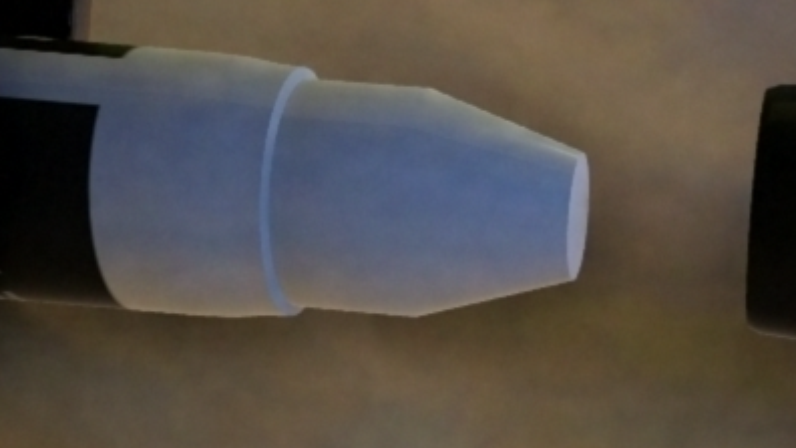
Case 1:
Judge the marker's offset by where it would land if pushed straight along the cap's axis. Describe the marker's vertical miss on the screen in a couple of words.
Too far down
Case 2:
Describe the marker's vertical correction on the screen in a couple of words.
Move it up
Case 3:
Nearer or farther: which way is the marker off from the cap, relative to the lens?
Nearer
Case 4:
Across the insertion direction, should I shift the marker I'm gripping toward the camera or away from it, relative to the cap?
I should shift it away from the camera.
